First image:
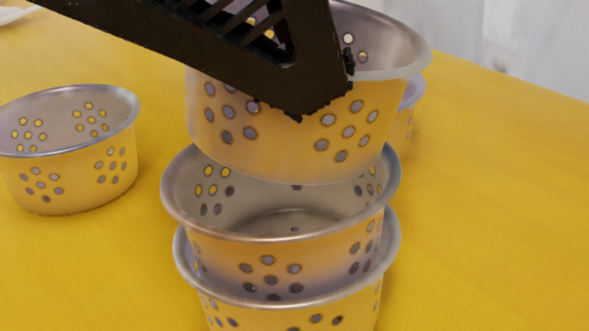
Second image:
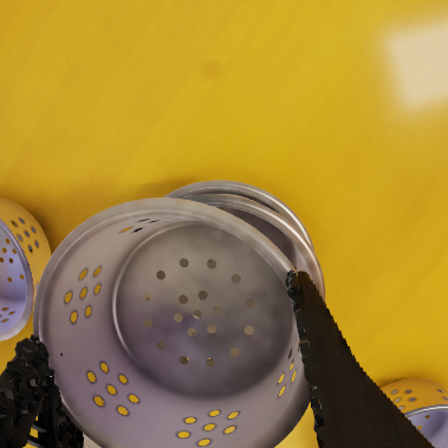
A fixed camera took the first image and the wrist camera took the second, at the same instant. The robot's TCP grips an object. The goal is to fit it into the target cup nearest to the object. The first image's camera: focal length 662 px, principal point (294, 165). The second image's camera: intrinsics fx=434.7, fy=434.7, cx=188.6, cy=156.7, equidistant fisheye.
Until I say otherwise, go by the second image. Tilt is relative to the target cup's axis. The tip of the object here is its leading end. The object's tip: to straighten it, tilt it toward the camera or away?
Toward, by 11°.
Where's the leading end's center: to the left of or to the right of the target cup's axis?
Left
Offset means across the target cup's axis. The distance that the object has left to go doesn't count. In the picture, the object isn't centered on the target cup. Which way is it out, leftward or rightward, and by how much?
Leftward, 4.1 mm
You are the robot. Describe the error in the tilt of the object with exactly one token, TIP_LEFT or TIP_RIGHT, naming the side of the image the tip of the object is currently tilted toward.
TIP_RIGHT
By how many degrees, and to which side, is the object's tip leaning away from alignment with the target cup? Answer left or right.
8 degrees, right
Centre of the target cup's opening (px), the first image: (279, 168)
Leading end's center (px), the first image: (283, 137)
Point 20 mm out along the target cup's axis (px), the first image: (274, 109)
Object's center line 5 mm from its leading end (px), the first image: (285, 122)
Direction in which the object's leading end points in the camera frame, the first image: [-0.16, 0.86, 0.47]
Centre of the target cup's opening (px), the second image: (213, 303)
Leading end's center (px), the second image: (197, 313)
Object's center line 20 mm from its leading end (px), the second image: (180, 332)
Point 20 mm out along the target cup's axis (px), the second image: (206, 333)
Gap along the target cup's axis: 8.7 mm
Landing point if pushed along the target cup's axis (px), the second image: (201, 301)
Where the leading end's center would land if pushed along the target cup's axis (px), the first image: (285, 161)
